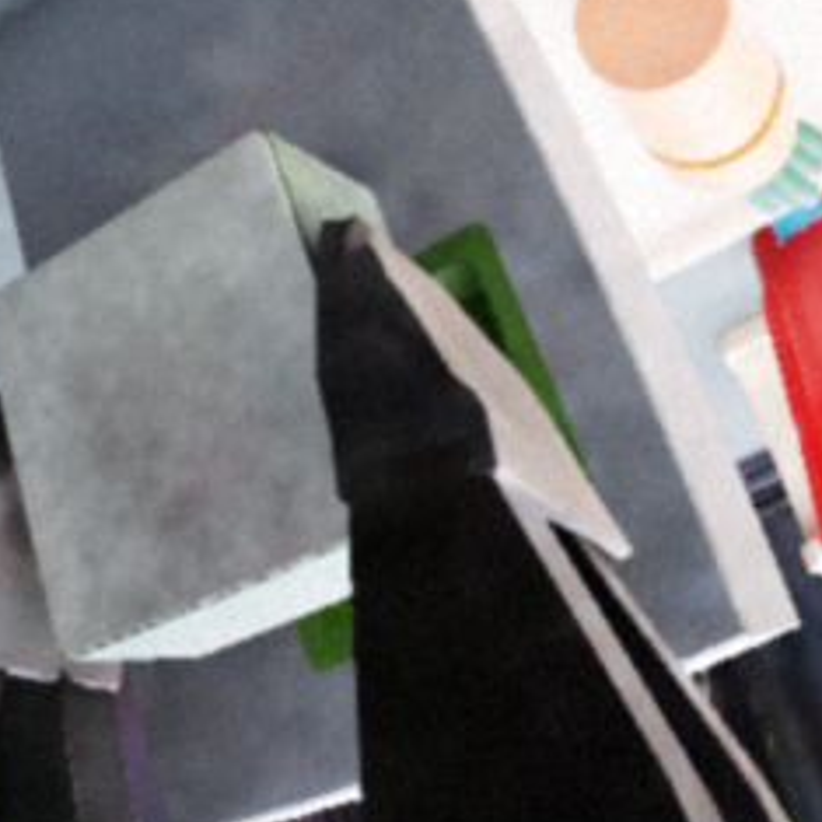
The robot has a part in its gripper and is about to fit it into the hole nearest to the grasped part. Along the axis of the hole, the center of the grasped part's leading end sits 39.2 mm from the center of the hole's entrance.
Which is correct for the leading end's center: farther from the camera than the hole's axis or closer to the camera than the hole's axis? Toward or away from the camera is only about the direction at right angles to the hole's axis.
closer
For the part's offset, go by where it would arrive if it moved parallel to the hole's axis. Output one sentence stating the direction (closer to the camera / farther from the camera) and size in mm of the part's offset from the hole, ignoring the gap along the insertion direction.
The part is 7 mm closer to the camera.
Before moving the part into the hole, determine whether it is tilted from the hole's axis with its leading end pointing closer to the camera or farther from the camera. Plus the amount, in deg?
0°
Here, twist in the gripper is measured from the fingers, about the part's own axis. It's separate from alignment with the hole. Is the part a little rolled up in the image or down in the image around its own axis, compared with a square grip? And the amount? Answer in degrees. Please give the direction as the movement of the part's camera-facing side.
up, 4°
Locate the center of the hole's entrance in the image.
(399, 449)
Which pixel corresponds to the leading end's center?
(283, 427)
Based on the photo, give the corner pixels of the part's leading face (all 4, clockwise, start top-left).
(106, 339), (372, 184), (502, 532), (193, 660)
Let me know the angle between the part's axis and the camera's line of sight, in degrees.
32°
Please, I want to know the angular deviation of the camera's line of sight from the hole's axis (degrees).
27°
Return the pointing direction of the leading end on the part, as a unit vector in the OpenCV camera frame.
[0.59, 0.26, 0.77]
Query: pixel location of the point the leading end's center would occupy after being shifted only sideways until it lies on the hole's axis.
(229, 412)
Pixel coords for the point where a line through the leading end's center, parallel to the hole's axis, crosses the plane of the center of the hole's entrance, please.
(446, 462)
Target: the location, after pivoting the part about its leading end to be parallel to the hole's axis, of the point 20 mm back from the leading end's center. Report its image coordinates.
(164, 400)
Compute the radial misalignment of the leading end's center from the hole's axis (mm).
7 mm
